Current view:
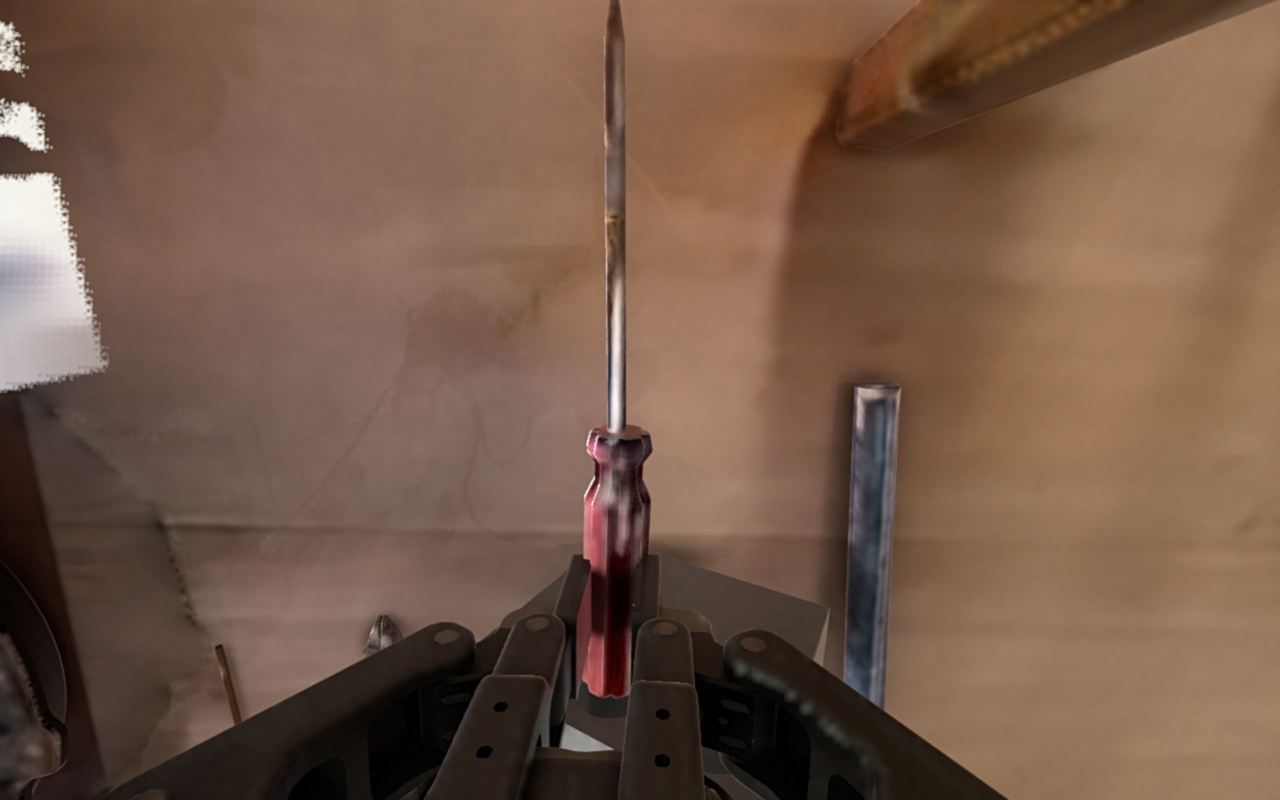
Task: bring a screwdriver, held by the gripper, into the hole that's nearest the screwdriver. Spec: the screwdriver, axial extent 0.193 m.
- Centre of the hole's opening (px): [610, 689]
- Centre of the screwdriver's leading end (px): [611, 681]
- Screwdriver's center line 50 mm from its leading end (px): [615, 539]
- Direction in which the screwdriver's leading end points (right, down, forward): [-0.03, 0.97, 0.23]
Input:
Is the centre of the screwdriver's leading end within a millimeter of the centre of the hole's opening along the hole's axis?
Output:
No
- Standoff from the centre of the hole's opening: 4.8 mm
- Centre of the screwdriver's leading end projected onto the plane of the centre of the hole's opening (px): [611, 693]
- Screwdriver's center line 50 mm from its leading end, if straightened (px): [612, 542]
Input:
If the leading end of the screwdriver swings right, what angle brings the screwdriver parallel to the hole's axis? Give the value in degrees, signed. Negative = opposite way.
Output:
1
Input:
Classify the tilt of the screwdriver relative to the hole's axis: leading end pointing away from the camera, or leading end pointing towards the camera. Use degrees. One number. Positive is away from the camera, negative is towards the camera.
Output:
-1
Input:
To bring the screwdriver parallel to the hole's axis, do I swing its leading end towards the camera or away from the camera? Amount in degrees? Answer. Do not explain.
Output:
Away, 1°
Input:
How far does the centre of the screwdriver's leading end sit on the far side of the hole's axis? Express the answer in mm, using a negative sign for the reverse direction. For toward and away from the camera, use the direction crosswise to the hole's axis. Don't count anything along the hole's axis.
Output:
-1.9
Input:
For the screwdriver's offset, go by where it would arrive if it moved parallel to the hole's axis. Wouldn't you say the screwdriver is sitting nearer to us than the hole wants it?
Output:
Yes
